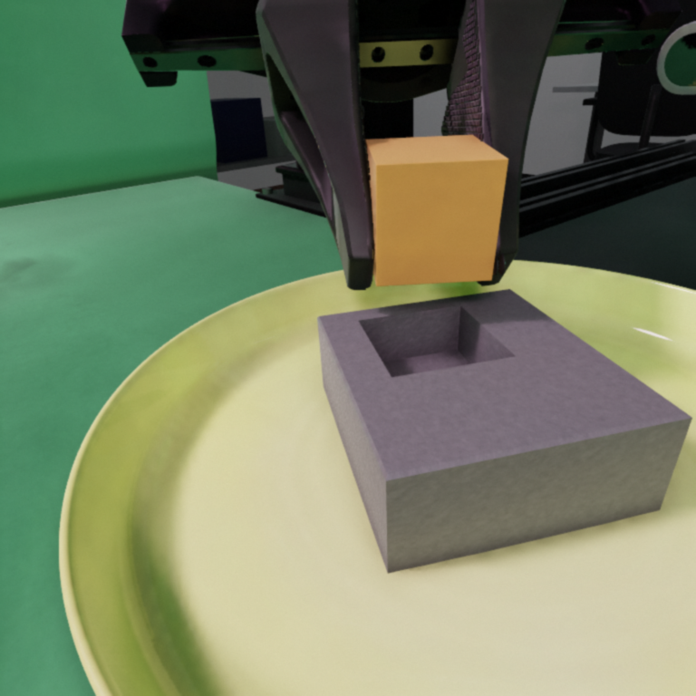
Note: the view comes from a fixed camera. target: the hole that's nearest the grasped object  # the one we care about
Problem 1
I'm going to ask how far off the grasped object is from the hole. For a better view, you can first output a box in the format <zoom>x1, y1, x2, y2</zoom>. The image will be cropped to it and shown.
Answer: <zoom>200, 20, 620, 440</zoom>
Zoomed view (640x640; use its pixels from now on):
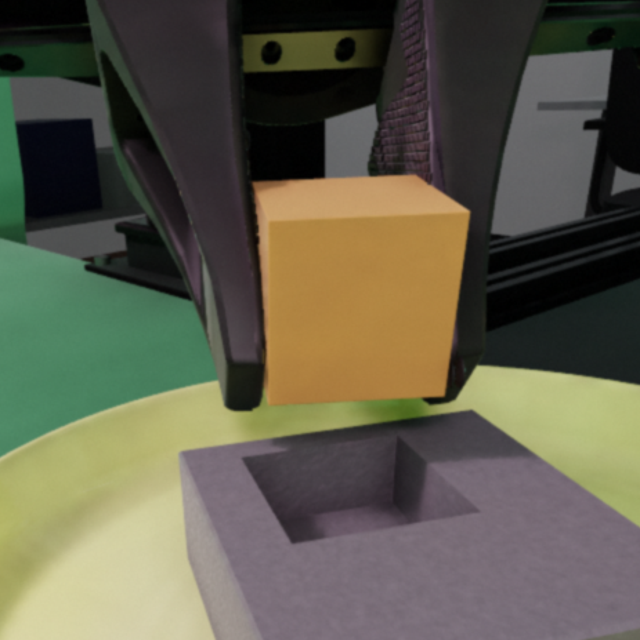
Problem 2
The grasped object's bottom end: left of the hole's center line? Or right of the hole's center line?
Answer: Left
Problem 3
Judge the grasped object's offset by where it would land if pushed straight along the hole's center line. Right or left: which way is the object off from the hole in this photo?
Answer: It's off to the left.
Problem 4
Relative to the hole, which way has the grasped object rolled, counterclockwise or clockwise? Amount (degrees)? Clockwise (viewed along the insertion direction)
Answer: 10.1 degrees clockwise
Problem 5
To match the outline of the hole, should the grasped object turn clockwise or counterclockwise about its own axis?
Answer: Counterclockwise
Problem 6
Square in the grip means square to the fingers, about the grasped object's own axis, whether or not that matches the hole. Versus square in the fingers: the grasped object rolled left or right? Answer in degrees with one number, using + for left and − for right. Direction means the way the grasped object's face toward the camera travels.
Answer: -0.4
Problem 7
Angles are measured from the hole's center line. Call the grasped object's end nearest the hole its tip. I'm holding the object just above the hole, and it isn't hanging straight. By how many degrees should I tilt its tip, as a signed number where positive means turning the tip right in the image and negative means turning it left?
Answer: 1.7°
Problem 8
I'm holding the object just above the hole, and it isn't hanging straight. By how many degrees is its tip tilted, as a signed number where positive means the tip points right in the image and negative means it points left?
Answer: -1.7°
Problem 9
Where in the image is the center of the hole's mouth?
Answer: (350, 482)
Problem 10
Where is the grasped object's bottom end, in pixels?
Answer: (340, 366)
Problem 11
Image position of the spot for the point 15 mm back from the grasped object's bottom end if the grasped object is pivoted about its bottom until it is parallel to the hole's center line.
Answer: (342, 283)
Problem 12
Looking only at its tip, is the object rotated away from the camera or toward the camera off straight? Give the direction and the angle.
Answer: Away from the camera, 3.9°
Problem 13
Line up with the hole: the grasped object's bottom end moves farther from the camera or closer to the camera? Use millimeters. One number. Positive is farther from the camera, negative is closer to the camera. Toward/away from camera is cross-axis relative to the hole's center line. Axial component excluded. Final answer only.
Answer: -18.5
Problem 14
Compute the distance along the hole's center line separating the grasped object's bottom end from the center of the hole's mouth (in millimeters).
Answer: 14.3
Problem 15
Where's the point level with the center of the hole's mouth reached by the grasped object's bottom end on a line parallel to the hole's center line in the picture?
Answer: (338, 437)
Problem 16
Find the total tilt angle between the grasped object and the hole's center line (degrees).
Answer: 4.2
